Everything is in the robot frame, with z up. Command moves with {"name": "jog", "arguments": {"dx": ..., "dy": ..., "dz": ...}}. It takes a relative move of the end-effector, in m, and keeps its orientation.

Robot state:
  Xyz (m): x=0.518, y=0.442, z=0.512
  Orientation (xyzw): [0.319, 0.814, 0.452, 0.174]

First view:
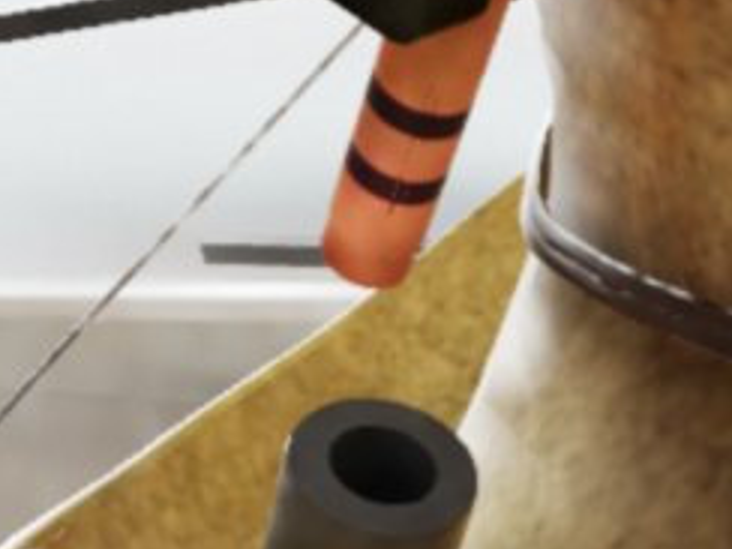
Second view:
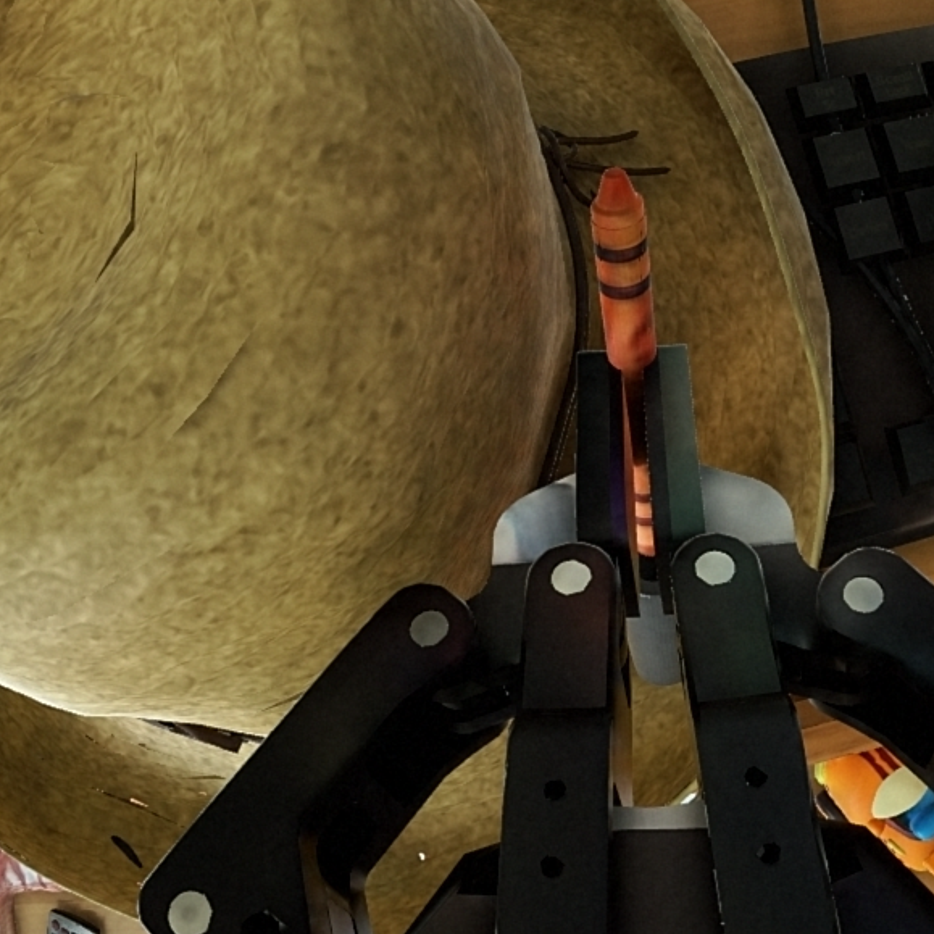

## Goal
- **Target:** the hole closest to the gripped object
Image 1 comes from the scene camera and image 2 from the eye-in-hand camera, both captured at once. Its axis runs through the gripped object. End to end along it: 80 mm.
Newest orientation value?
[0.319, 0.814, 0.452, 0.174]
